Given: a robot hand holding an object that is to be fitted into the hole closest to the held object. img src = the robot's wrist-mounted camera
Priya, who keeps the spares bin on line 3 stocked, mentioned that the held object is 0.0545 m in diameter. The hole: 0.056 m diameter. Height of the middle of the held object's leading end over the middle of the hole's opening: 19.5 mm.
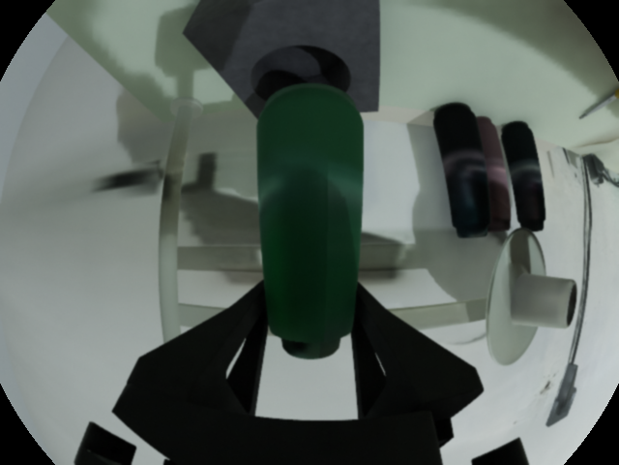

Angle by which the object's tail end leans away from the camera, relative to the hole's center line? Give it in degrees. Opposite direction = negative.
1
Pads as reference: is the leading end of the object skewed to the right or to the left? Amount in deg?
1 degree left
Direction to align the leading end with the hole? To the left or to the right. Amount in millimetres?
5.2 mm left
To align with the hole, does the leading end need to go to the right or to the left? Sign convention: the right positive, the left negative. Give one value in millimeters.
-5.2
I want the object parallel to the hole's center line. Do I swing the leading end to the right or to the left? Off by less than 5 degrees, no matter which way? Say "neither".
neither
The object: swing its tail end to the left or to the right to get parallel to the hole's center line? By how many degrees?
0 degrees
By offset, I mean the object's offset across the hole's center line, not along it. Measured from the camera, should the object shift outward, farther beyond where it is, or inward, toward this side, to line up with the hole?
Inward
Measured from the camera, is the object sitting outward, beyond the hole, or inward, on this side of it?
Outward
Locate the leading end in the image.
(310, 111)
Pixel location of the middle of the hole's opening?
(300, 81)
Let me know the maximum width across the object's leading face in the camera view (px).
92
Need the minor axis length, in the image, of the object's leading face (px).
50
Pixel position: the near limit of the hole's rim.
(299, 45)
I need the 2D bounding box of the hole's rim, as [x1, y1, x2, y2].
[250, 45, 351, 109]
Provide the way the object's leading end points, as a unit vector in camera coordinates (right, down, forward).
[0.00, -1.00, 0.09]
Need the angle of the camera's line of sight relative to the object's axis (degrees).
56
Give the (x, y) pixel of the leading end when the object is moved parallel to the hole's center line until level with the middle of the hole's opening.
(309, 85)
